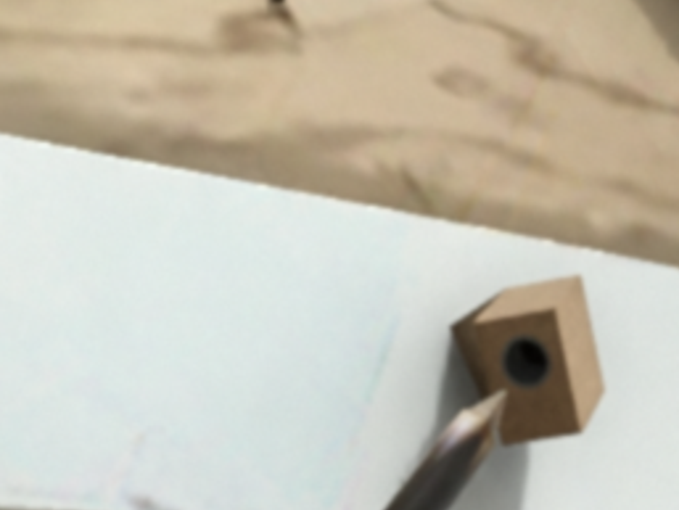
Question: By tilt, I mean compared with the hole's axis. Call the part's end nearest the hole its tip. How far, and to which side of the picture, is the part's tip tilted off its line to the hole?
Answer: 8° to the right

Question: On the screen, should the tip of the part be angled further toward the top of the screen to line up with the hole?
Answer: No

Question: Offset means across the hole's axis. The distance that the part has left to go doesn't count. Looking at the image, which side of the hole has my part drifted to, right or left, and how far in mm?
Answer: Left, 1.6 mm

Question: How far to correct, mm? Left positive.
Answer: -1.6 mm

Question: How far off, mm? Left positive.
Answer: 1.6 mm

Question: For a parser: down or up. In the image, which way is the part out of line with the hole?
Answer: down

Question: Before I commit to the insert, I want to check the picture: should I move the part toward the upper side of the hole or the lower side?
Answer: Move it toward the upper side in the picture.
